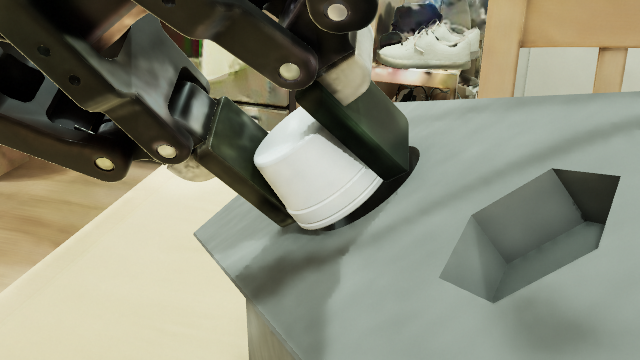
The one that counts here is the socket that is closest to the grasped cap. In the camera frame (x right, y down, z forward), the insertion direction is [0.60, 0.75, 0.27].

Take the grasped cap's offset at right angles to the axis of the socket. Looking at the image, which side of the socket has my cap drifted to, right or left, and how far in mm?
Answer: Left, 4.9 mm
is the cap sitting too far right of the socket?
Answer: no
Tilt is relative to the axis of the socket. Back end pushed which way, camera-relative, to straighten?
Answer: Away from the camera.
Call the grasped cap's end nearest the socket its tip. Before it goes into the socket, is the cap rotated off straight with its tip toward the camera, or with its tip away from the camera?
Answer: It's rotated with its tip away from the camera.
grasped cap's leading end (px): [344, 188]
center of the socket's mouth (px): [365, 187]
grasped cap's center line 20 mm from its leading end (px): [301, 136]
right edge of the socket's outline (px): [416, 147]
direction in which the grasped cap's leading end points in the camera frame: [0.60, 0.72, 0.35]
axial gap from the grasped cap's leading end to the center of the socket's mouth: 3.4 mm
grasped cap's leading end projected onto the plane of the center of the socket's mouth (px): [351, 197]
